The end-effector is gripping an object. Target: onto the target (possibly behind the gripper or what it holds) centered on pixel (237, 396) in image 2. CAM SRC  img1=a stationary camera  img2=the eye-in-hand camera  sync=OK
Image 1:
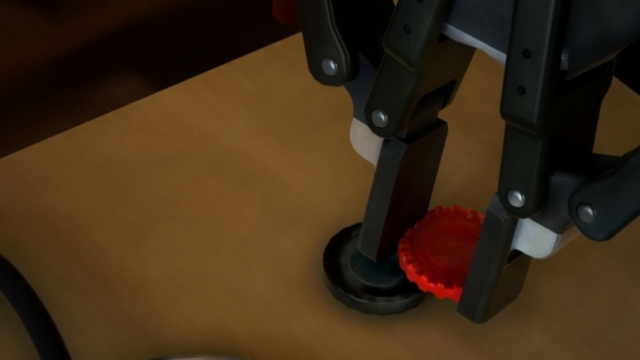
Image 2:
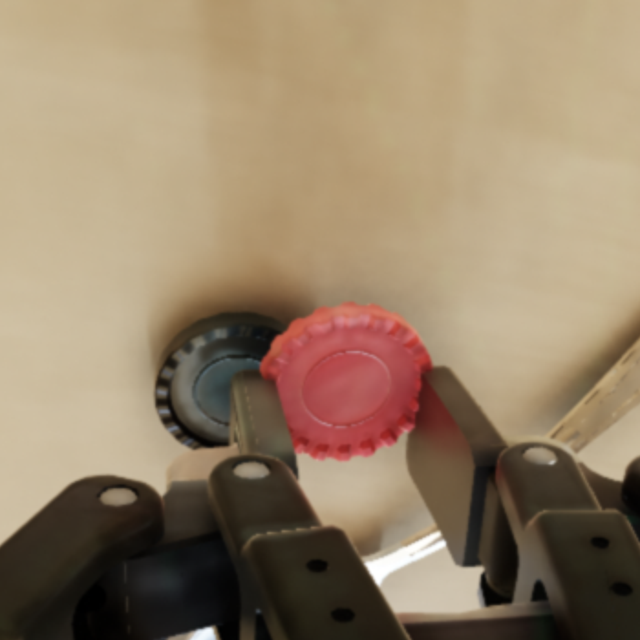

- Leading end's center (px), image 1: [455, 259]
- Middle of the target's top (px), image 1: [379, 260]
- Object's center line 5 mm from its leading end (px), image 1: [457, 246]
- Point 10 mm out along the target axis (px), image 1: [382, 235]
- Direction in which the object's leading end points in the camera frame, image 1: [-0.07, 0.72, 0.69]
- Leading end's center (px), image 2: [343, 376]
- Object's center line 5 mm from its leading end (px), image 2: [348, 392]
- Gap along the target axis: 7.5 mm
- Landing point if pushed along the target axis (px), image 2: [336, 354]
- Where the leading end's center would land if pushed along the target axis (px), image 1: [452, 277]
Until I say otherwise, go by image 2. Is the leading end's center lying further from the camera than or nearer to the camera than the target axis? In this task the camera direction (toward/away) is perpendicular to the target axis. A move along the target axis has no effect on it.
Nearer
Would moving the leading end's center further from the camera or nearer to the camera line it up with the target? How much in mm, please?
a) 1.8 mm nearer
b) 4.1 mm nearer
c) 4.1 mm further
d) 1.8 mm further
c
